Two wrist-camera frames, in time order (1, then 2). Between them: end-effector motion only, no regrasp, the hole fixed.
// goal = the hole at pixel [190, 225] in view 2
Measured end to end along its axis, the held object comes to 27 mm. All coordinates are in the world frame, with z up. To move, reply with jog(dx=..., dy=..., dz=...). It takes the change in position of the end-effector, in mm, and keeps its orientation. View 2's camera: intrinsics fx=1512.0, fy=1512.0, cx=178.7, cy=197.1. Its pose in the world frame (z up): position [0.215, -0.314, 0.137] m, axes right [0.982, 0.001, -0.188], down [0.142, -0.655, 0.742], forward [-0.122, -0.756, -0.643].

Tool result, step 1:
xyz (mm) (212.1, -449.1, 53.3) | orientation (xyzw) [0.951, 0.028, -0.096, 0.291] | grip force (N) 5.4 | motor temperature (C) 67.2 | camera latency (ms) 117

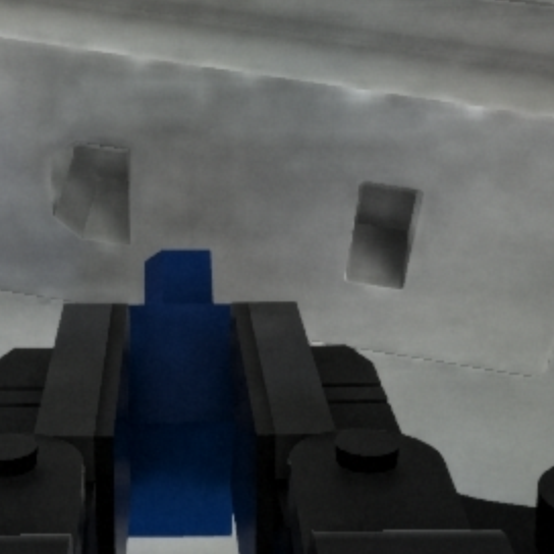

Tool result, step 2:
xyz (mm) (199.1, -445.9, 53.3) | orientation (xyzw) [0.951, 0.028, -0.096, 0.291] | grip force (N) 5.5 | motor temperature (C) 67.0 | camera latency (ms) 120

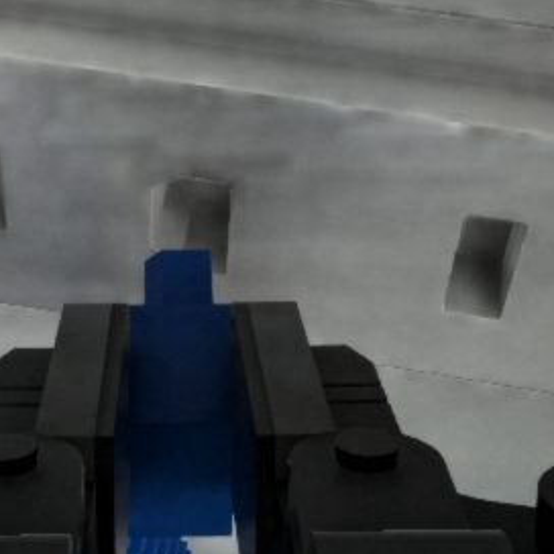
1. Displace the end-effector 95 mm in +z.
jog(dx=0.0, dy=0.0, dz=95.0)
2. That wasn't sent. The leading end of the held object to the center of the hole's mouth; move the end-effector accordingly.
jog(dx=-1.0, dy=-3.6, dz=-14.4)
